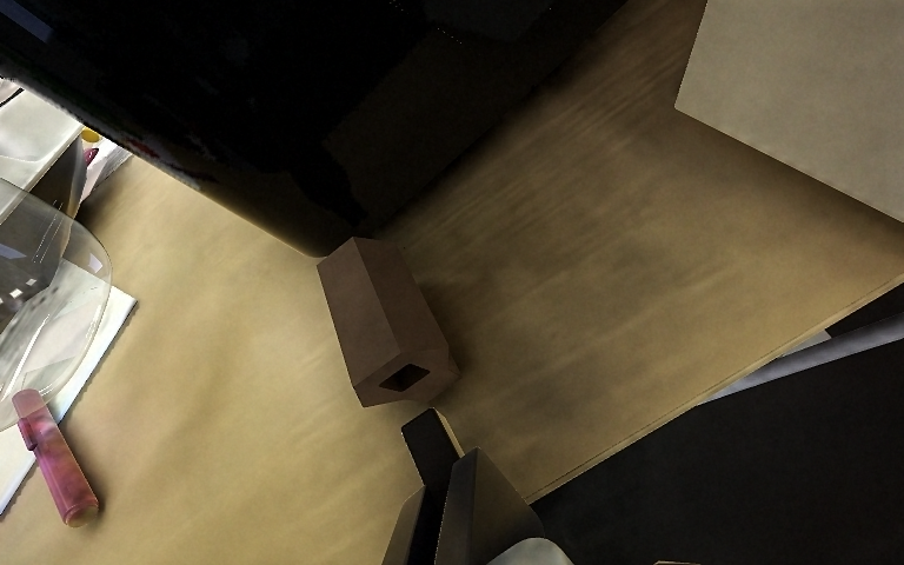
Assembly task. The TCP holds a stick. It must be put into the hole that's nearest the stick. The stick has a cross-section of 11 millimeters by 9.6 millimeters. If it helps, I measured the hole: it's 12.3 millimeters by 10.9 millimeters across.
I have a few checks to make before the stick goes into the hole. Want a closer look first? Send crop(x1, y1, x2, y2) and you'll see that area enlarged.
crop(340, 320, 510, 490)
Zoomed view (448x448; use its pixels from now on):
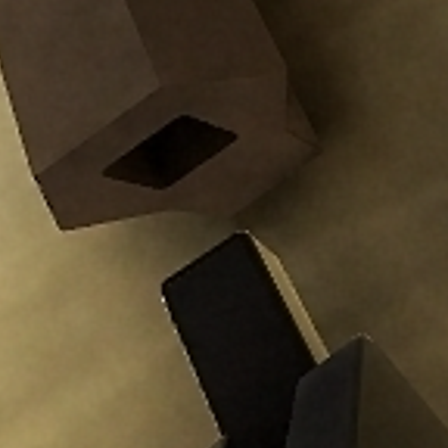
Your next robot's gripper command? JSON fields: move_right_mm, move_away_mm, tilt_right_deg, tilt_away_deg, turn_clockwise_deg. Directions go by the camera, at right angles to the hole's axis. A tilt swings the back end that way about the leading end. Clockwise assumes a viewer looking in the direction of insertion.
{"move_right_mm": 0.0, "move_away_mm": -0.1, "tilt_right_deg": -3, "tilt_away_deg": 4, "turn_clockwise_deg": -13}
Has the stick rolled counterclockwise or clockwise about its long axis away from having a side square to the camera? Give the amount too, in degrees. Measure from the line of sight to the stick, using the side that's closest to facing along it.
10.7 degrees counterclockwise
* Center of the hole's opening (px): [172, 154]
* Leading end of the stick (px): [217, 266]
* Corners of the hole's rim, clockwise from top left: [95, 174], [182, 113], [242, 135], [163, 190]
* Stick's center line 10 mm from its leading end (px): [265, 366]
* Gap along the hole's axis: 12.2 mm
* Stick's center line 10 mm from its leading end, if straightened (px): [260, 371]
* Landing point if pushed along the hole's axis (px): [172, 154]
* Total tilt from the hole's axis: 5.1 degrees
